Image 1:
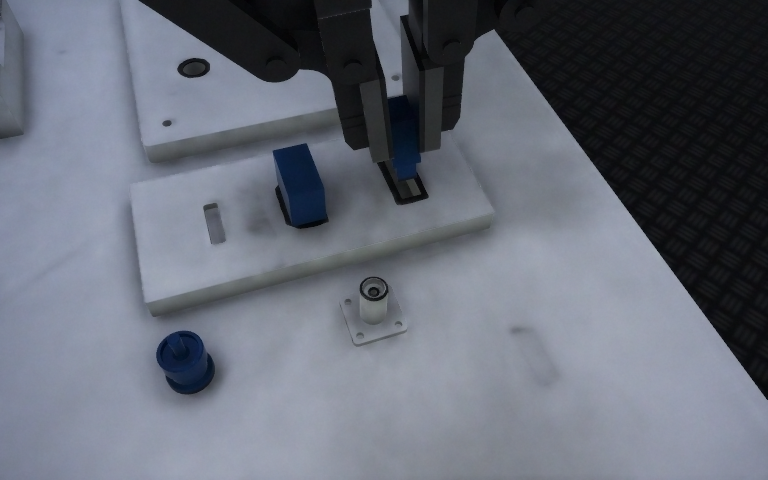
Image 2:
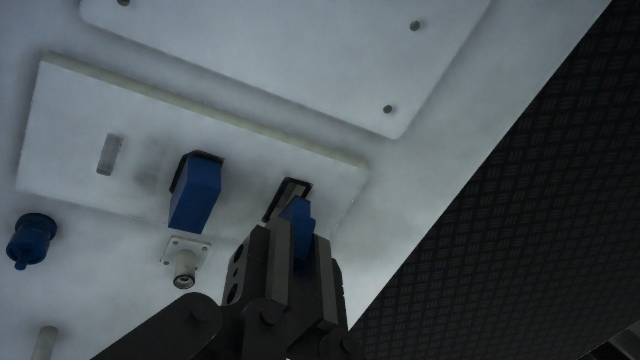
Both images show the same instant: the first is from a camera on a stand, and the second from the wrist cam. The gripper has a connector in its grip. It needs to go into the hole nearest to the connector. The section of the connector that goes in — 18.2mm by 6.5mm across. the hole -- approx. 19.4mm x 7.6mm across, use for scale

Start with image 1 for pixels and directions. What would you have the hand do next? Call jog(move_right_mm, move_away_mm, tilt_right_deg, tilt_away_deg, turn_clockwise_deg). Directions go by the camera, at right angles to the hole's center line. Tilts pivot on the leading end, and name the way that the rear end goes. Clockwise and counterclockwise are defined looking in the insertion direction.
jog(1.1, -1.0, 5, 9, -6)
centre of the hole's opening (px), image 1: (402, 176)
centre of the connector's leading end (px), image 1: (400, 158)
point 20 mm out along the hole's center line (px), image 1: (405, 134)
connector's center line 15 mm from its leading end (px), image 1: (398, 131)
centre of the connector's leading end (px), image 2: (290, 213)
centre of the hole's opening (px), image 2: (287, 203)
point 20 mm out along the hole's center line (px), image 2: (295, 238)
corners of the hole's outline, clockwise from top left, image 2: (289, 181), (307, 187), (285, 223), (268, 218)
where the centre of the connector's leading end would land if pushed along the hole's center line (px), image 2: (287, 200)
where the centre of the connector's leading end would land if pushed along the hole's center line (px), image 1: (399, 174)
